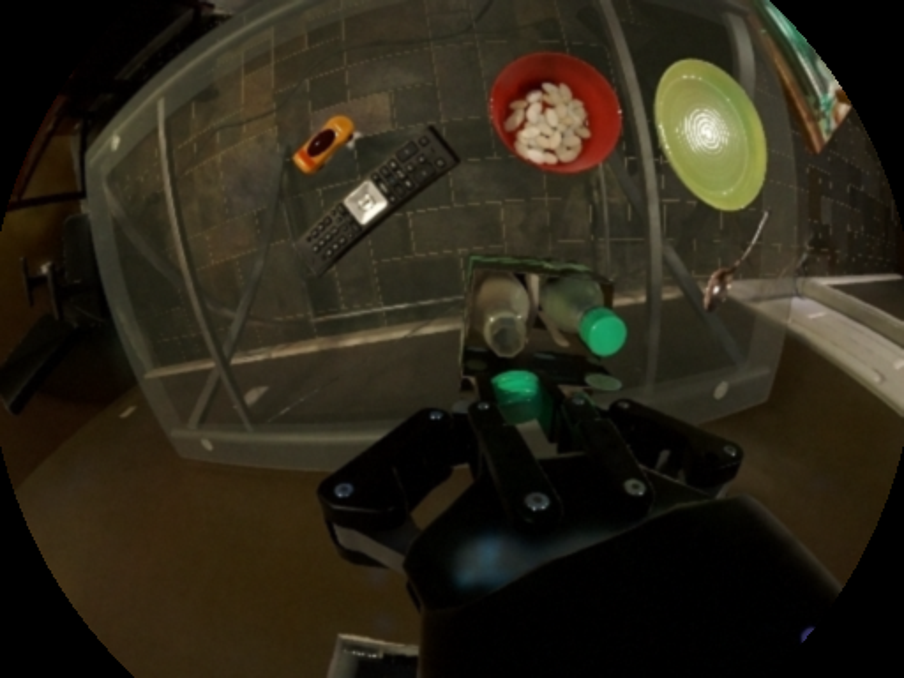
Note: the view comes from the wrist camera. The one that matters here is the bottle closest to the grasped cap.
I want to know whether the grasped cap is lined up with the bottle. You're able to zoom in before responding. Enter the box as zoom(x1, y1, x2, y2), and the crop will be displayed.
zoom(400, 300, 580, 480)
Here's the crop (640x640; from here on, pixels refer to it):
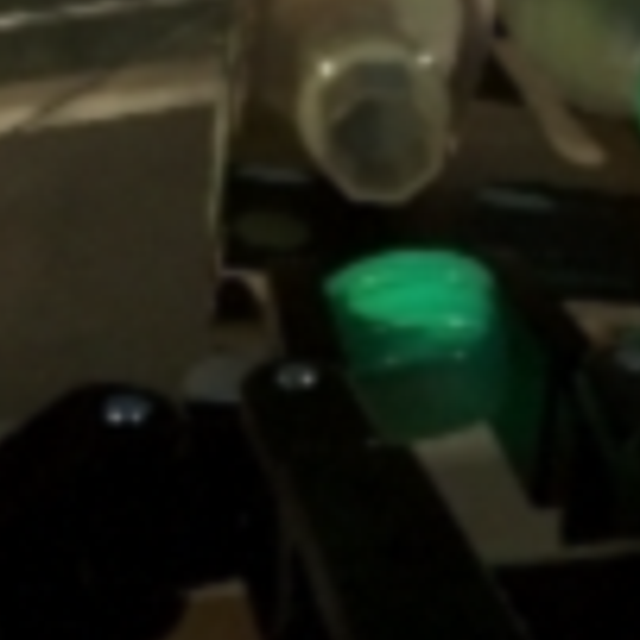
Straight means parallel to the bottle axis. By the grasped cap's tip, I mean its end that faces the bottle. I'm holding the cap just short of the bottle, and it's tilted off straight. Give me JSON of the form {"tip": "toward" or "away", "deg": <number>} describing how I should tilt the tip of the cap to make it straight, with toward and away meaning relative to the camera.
{"tip": "away", "deg": 27}
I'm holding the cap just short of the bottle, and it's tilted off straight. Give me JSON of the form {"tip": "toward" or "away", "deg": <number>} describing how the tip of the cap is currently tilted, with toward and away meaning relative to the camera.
{"tip": "toward", "deg": 27}
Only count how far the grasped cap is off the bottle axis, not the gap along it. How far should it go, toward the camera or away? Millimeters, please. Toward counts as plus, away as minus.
+11 mm
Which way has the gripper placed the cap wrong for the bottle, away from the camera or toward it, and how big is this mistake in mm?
Away from the camera, 11 mm.
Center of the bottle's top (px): (382, 146)
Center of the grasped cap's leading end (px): (403, 299)
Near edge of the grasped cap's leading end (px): (387, 250)
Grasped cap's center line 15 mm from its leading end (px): (415, 394)
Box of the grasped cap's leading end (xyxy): [311, 247, 494, 344]
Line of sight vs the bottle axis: 24°
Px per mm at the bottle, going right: 6.3
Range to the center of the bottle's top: 18.1 cm
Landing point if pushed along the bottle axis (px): (383, 209)
